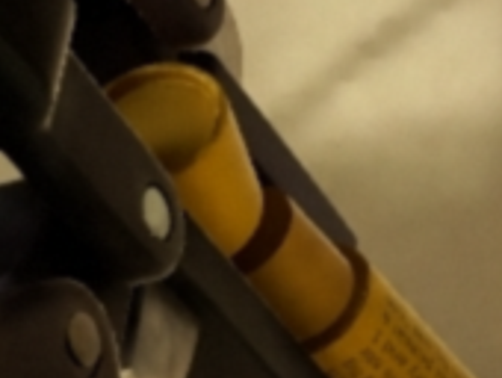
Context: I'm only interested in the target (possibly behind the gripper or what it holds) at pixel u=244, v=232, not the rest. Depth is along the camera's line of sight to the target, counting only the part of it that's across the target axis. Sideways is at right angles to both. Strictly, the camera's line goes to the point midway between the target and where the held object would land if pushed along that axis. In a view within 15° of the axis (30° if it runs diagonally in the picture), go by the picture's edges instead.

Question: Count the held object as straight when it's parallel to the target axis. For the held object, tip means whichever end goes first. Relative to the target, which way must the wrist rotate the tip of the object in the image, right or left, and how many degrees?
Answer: Right, 14.0 degrees

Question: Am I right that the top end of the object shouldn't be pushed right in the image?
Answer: Yes

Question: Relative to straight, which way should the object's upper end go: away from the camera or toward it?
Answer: Its upper end should go away from the camera.

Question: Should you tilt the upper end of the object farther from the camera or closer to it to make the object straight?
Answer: farther

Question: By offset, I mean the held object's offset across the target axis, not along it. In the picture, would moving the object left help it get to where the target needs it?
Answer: No

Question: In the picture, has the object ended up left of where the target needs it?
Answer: Yes

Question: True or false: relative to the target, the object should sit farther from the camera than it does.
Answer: False

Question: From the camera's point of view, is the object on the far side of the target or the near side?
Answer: The far side
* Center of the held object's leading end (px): [191, 215]
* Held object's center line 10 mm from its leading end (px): [165, 154]
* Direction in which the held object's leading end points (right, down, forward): [0.26, 0.53, 0.80]
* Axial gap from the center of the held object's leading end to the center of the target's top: 4.9 mm
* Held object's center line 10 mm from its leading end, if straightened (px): [136, 159]
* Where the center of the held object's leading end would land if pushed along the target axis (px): [217, 241]
